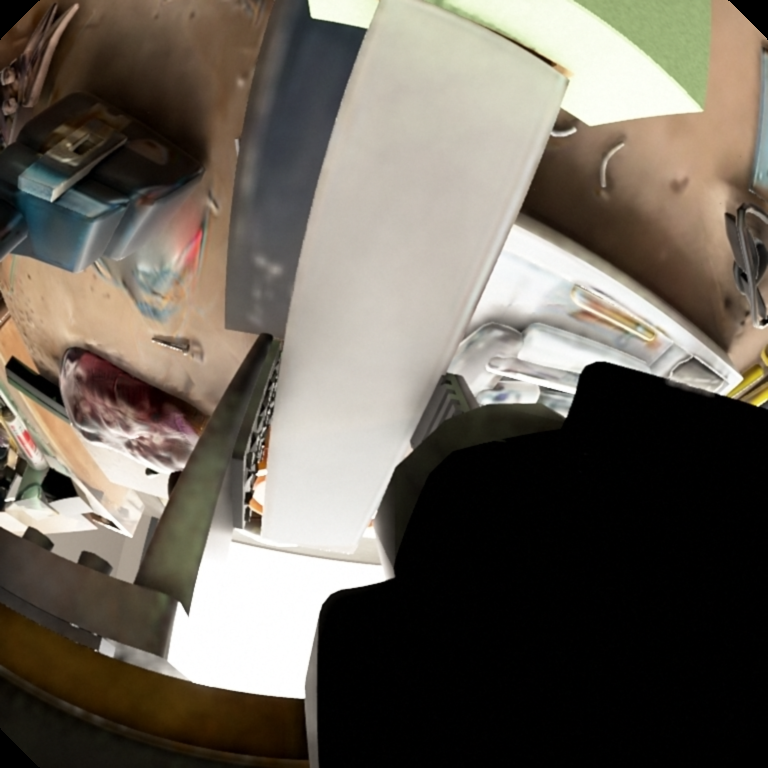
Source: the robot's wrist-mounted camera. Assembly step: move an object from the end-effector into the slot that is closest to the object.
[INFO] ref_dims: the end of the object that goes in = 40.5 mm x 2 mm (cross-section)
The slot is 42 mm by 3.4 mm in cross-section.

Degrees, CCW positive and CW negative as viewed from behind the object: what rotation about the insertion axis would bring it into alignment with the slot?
6.5°
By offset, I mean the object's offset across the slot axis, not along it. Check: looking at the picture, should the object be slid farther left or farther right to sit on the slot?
Farther left
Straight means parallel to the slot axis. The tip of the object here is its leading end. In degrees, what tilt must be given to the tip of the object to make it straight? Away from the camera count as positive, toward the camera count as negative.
+8.7°
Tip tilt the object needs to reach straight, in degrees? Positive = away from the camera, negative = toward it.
+8.7°
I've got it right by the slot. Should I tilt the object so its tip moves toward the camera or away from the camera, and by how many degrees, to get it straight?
Tip away from the camera, 8.7°
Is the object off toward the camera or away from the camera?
toward the camera
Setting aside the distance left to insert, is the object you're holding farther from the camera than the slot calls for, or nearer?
Nearer
